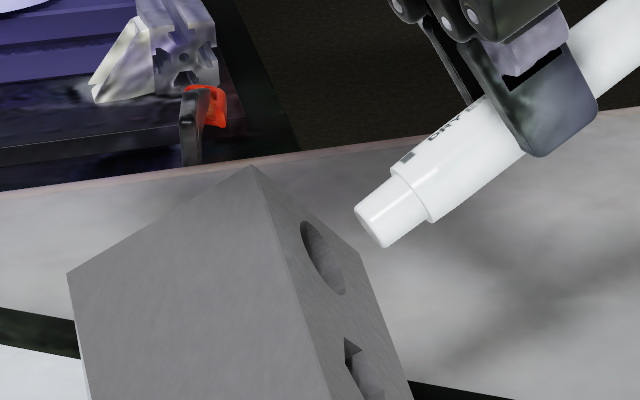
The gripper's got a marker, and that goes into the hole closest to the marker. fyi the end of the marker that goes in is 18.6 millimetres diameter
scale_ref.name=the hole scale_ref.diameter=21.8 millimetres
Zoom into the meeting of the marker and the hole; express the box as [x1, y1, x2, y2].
[220, 30, 590, 400]
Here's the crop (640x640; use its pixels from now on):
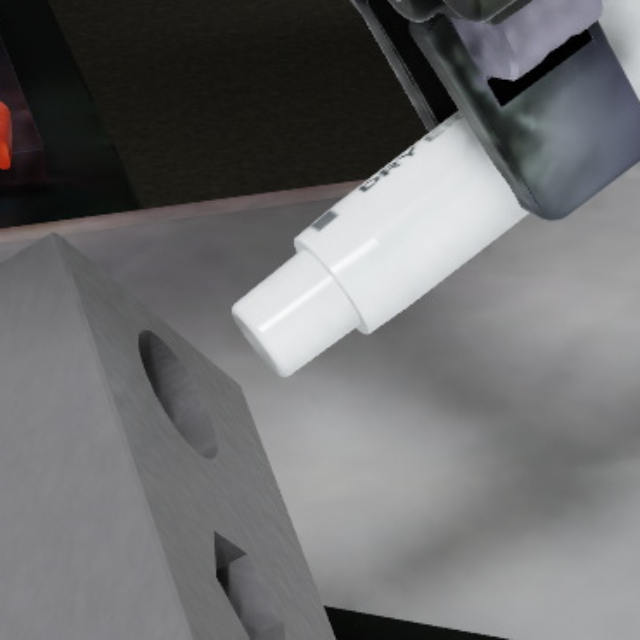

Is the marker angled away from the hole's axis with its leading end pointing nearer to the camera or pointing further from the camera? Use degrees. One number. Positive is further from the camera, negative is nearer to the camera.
-19

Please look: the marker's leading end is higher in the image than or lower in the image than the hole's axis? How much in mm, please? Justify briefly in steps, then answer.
Leading end at [255, 344], hole at [178, 394]
Gap along the axis ≈ 14.1 mm
Pushed straight in, it lands at [175, 389]
Its miss has a component of 5.5 px toward the top of the picture
Scale that way ≈ 6.72 px/mm
Offset = 5.5 / 6.72 = 0.8 mm
Answer: Higher, 0.8 mm

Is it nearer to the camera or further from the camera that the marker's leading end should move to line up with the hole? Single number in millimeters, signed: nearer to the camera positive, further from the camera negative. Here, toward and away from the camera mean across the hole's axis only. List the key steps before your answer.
Leading end at [255, 344], hole at [178, 394]
Gap along the axis ≈ 14.1 mm
Pushed straight in, it lands at [175, 389]
Its miss has a component of 0.2 px nearer to the camera
Scale that way ≈ 1.79 px/mm
Offset = 0.2 / 1.79 = 0.1 mm
Answer: -0.1

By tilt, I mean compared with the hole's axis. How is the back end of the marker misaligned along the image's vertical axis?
Tilted up

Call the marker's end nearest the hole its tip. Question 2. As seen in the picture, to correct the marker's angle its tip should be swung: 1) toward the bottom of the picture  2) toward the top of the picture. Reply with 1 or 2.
2

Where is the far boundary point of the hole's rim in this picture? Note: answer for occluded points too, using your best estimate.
[194, 384]

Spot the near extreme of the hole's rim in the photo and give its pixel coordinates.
[160, 404]

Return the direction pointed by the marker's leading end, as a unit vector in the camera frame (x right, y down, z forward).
[-0.79, 0.60, -0.09]

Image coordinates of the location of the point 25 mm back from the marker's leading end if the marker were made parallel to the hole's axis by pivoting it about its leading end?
[403, 262]
